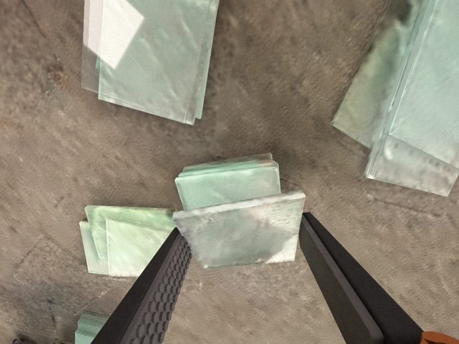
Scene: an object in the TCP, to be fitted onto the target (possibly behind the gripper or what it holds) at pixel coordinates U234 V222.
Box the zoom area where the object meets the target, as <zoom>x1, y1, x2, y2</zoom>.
<zoom>130, 124, 350, 344</zoom>
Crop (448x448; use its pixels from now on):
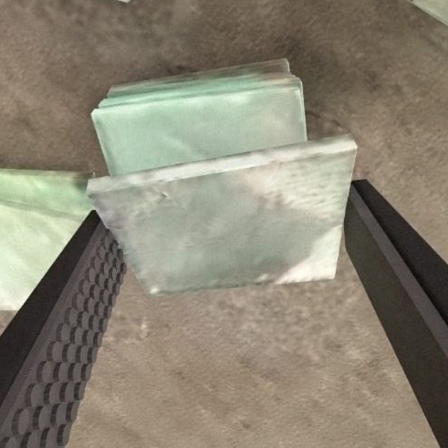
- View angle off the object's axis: 60 degrees
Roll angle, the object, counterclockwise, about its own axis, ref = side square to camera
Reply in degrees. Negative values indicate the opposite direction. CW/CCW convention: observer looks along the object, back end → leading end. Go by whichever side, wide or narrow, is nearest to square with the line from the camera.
+4
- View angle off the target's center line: 36 degrees
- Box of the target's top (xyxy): [89, 83, 316, 291]
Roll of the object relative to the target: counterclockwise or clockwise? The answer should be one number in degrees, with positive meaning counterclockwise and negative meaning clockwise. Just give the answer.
-1
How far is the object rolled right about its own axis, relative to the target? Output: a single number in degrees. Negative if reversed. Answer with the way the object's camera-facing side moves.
+1
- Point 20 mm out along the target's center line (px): (211,243)
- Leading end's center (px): (228,227)
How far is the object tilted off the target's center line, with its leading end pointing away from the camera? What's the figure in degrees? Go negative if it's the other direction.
-20
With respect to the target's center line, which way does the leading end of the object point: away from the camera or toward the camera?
Toward
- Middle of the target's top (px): (212,199)
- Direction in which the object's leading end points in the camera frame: [-0.03, -0.66, 0.75]
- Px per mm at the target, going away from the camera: 2.6
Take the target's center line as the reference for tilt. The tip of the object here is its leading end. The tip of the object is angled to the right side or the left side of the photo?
It is angled to the left side.
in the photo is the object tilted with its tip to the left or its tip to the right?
left
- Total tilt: 20 degrees
